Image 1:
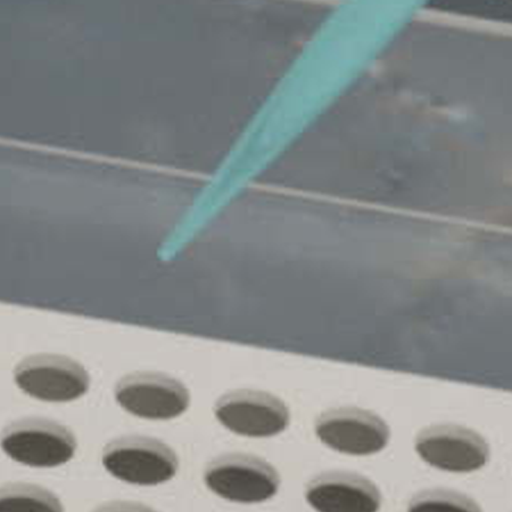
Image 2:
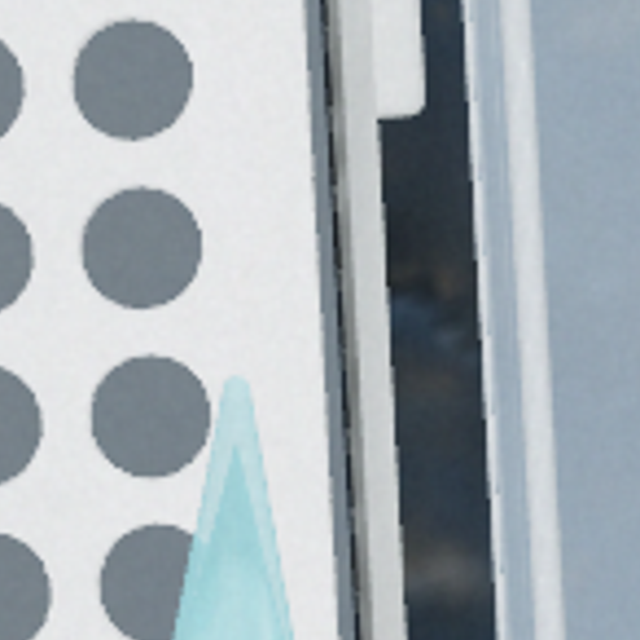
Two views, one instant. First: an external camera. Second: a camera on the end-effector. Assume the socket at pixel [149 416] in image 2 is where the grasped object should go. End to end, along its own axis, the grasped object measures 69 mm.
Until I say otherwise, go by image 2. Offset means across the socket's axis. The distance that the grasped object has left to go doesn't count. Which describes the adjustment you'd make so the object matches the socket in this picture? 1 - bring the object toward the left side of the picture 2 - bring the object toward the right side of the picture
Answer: 1
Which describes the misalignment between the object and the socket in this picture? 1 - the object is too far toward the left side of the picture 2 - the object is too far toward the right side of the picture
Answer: 2
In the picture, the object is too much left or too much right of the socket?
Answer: Too much right
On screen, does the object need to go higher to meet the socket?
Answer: No
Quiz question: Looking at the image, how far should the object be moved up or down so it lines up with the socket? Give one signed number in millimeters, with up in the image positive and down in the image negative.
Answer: -1.5 mm
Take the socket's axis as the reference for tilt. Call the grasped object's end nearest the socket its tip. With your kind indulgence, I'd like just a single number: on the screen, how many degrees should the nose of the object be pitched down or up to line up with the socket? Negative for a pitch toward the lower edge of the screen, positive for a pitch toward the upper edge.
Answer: -25.5°
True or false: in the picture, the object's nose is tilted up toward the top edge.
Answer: True
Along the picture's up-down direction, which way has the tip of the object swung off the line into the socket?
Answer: Upward
